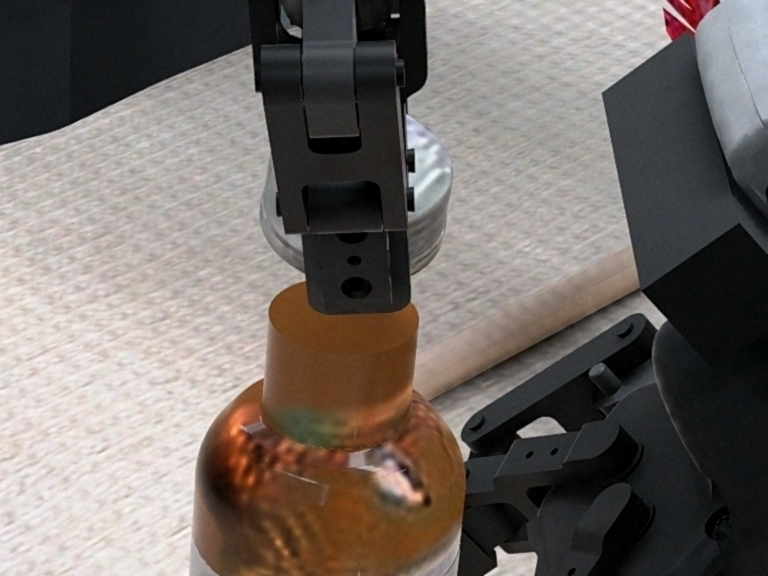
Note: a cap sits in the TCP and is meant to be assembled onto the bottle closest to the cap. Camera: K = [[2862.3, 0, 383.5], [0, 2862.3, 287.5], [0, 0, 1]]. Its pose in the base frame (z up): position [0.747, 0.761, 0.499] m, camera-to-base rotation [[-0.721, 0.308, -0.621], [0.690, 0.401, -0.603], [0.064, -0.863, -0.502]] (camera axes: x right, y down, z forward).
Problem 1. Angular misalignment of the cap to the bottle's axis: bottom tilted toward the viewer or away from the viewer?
Away
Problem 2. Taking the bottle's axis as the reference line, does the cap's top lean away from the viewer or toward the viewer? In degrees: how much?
Toward, 14 degrees
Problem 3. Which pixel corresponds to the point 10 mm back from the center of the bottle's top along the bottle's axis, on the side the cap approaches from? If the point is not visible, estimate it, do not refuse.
[346, 276]
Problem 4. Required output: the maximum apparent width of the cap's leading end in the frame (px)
186 px
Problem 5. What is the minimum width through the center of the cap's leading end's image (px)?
127 px
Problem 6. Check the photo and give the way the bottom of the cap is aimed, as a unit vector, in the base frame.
[-0.13, -0.22, -0.97]
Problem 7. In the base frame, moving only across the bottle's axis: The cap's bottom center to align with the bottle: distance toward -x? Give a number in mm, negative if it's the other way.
3
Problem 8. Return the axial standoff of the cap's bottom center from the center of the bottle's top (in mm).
26 mm
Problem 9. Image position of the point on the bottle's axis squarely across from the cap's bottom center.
[350, 213]
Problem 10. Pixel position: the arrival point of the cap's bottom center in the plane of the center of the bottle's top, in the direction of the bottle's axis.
[345, 324]
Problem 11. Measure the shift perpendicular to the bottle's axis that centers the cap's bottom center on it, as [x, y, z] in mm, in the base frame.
[-2.6, -3.1, 0.0]
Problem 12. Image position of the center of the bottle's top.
[343, 315]
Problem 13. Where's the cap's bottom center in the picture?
[351, 222]
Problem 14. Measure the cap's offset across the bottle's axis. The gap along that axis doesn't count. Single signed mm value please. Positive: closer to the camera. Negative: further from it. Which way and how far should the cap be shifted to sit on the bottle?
-4
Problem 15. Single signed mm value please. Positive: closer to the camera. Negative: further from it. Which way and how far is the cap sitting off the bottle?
4
